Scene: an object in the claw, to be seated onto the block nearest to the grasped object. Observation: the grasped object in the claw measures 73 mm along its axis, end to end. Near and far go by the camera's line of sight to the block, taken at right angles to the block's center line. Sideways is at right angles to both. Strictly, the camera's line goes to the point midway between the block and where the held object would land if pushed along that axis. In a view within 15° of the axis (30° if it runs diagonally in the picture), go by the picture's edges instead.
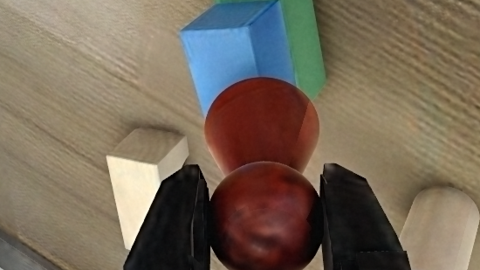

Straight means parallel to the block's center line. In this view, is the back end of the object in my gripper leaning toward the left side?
No

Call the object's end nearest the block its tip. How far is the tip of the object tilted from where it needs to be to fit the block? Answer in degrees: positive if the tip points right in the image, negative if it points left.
-16°

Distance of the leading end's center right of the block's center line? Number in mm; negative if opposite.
+14.1

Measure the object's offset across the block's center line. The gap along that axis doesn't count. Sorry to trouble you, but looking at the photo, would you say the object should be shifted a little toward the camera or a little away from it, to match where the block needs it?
away

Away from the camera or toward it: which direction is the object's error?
Toward the camera.

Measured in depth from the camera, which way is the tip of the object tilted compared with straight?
Away from the camera

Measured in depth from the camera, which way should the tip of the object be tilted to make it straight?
Toward the camera
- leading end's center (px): (262, 128)
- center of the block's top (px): (230, 103)
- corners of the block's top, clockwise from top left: (177, 30), (247, 26), (281, 173), (216, 169)
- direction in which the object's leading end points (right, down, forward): [-0.01, -0.42, 0.91]
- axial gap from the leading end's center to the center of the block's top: 12.5 mm
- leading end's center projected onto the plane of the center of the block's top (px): (275, 111)
